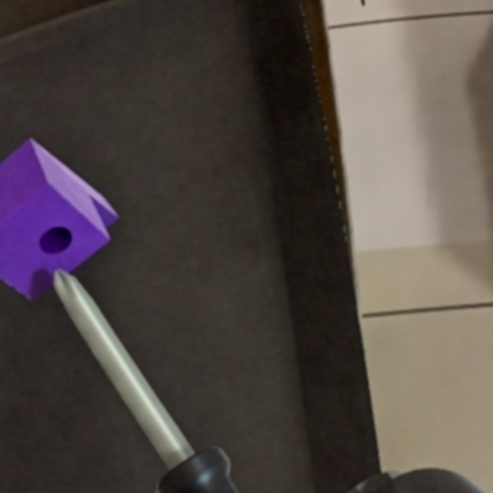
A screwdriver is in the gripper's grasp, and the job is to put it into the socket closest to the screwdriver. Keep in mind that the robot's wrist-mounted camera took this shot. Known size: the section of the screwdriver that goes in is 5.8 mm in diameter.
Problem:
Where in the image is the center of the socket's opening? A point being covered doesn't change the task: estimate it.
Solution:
(55, 240)
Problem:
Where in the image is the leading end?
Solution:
(57, 271)
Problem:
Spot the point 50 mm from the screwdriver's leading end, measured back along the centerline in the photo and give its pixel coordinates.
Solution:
(180, 458)
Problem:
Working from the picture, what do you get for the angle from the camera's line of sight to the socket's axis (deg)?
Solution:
40°
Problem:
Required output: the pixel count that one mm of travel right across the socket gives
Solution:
4.5
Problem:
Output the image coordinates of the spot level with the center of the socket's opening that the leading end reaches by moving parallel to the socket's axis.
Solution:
(48, 247)
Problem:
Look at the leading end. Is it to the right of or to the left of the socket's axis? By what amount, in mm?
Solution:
Left, 2 mm
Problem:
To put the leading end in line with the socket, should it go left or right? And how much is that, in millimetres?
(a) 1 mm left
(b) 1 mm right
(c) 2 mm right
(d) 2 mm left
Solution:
c
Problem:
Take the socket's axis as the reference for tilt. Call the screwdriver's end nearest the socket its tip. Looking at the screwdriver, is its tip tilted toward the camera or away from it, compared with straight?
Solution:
toward
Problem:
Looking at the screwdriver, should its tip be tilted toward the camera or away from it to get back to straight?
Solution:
away
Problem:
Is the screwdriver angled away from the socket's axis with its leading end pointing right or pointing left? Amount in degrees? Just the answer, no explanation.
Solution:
Left, 10°
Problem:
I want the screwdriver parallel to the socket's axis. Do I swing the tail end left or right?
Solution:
Left
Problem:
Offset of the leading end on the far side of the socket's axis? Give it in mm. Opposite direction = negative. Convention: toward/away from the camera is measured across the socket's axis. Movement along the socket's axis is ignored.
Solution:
+1
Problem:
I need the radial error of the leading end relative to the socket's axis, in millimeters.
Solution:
2 mm
